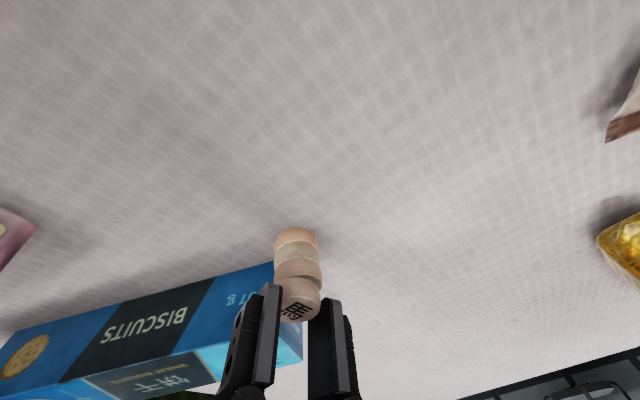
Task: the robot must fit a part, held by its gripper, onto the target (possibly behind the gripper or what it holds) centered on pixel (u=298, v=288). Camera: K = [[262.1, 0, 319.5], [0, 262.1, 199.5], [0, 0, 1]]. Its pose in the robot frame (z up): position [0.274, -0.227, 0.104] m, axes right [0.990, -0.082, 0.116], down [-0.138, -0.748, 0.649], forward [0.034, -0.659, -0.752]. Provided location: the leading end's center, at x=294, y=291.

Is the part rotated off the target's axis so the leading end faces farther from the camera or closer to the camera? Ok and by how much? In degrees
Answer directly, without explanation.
farther, 1.8°
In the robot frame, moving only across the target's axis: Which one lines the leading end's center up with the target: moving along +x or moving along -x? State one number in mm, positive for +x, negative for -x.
+2.0
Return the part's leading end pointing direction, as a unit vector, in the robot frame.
[0.06, -0.04, -1.00]
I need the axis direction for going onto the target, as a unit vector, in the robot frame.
[0.00, 0.00, -1.00]
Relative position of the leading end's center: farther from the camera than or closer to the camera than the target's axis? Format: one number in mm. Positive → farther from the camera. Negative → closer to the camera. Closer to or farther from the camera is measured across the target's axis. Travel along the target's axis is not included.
-1.6
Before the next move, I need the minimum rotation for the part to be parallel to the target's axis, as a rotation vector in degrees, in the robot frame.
[2, 3, 0]
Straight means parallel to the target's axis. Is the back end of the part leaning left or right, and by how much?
Left, 3.4°
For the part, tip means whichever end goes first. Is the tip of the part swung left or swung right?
It's swung right.
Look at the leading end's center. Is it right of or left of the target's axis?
left
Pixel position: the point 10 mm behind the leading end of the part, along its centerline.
x=294, y=310
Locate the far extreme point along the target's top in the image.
x=299, y=300
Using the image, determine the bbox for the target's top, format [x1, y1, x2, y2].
[274, 274, 322, 300]
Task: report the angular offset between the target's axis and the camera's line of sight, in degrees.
59.2°
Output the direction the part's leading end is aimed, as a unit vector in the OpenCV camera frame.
[-0.06, -0.63, 0.78]
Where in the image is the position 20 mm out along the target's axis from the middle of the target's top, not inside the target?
x=301, y=328
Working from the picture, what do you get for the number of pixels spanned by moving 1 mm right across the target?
2.0
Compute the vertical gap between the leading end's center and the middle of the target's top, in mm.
2.2 mm
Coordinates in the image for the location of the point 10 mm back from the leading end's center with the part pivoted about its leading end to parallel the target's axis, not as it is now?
x=295, y=310
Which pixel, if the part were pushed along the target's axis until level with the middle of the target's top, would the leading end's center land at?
x=294, y=287
